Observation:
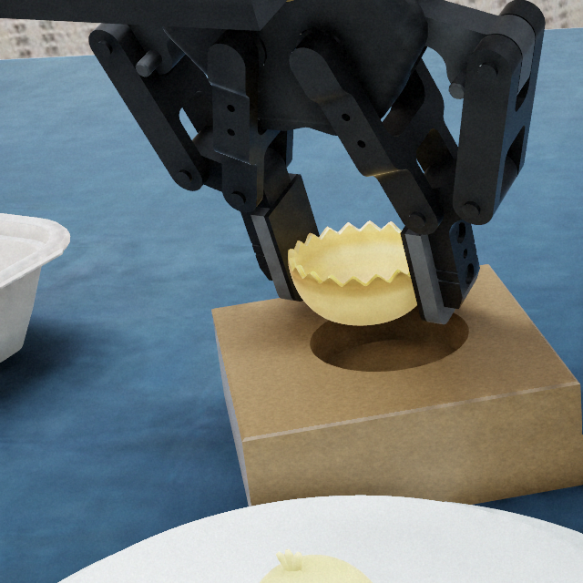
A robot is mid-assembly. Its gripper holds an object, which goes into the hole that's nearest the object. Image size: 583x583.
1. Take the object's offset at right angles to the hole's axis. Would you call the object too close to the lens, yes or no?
No
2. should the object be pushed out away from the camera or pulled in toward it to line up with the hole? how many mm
pulled in toward the camera, 15.0 mm
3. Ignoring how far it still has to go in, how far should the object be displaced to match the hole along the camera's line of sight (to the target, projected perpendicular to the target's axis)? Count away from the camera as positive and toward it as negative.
-15.0 mm
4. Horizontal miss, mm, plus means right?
-6.2 mm
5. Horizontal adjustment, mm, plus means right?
6.2 mm
